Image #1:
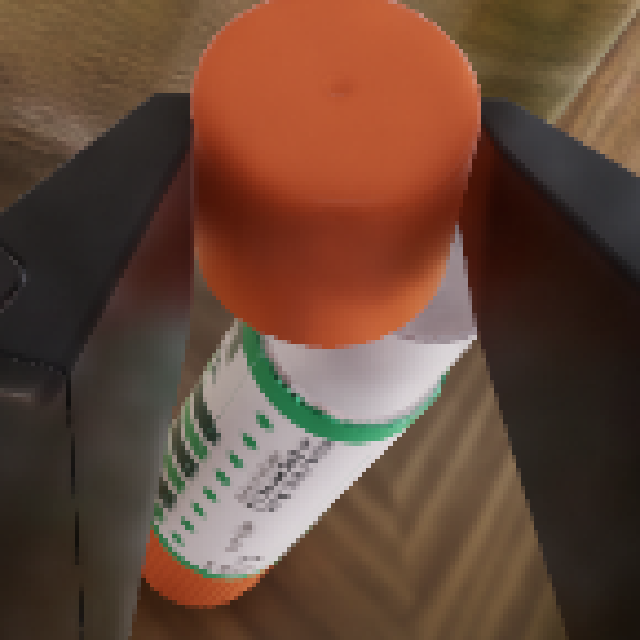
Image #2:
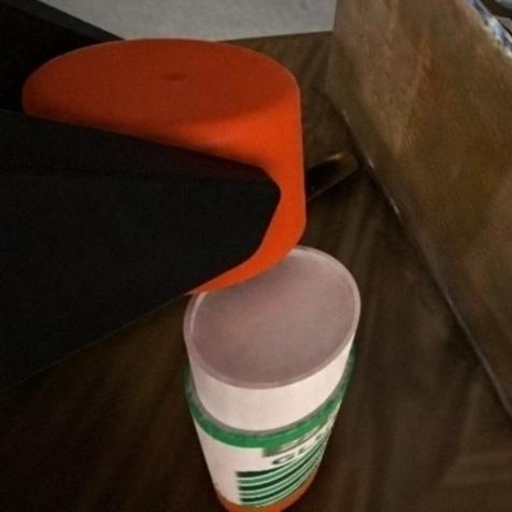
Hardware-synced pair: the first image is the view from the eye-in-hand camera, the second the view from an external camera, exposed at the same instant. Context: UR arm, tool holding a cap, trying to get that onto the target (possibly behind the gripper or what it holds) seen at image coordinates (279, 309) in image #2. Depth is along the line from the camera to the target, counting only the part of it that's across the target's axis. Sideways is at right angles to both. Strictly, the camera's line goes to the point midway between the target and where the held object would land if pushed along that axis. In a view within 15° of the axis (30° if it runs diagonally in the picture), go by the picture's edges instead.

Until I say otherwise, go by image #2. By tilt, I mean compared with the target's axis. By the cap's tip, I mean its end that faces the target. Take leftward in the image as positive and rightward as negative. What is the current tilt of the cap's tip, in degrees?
-3°
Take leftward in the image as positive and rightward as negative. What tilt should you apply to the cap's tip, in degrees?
3°
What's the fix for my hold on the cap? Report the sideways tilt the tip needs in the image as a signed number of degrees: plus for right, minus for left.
-3°
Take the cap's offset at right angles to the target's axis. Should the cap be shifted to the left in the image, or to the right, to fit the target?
It should be shifted to the right.
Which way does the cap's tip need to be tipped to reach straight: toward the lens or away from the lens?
Away from the lens, by 15°.
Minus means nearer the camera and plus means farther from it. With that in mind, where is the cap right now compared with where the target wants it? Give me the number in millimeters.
+11.2 mm
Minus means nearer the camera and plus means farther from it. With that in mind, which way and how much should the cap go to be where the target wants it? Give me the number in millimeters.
-11.2 mm
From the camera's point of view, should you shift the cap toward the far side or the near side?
The near side
